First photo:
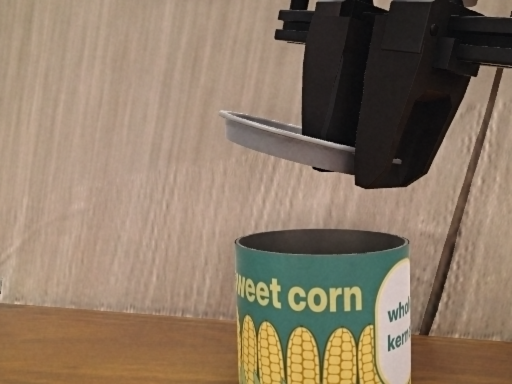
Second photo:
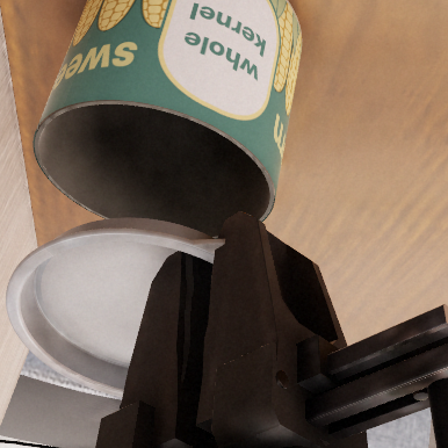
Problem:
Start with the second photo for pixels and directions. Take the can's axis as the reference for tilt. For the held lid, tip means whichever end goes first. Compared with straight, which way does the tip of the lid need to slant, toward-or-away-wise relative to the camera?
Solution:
Toward the camera
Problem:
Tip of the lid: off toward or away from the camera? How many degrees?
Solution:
Away, 17°
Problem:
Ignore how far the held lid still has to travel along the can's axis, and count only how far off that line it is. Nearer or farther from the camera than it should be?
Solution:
farther
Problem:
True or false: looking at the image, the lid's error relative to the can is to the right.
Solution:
True
